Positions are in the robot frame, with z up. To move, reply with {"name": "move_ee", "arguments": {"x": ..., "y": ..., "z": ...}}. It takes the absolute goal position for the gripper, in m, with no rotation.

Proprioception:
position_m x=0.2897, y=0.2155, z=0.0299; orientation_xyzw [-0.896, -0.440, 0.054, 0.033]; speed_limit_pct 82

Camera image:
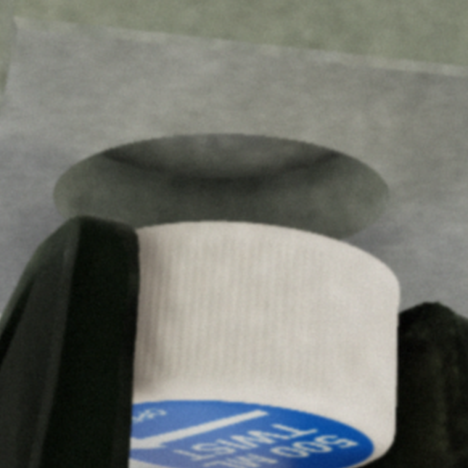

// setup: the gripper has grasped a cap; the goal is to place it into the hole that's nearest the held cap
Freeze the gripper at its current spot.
{"name": "move_ee", "arguments": {"x": 0.2897, "y": 0.2155, "z": 0.0299}}

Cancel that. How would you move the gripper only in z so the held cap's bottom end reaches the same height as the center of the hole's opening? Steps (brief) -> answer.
Now at x=0.2897, y=0.2155, z=0.0299
Move by x=0.0000, y=0.0000, z=-0.0070
x: 0.2897 + 0.0000 = 0.2897
y: 0.2155 + 0.0000 = 0.2155
z: 0.0299 - 0.0070 = 0.0229
Answer: {"name": "move_ee", "arguments": {"x": 0.2897, "y": 0.2155, "z": 0.0229}}
